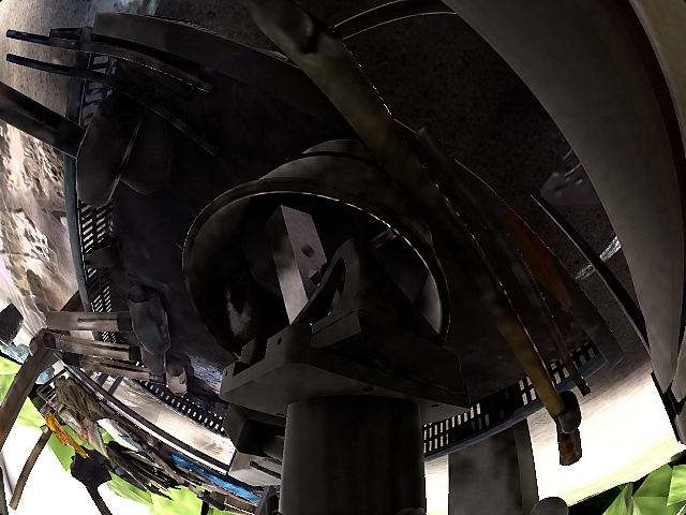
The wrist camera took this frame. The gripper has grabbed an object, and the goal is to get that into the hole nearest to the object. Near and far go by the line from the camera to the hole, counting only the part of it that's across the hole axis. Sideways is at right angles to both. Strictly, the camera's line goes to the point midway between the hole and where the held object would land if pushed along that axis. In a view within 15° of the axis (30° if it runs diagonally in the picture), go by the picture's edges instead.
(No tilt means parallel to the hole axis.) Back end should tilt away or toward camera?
away
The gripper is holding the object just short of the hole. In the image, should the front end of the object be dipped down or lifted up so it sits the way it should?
down
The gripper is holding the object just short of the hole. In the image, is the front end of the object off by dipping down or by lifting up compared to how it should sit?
up
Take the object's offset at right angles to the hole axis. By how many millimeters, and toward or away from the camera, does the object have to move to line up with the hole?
6.3 mm toward the camera.
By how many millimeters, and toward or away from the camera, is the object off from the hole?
6.3 mm away from the camera.
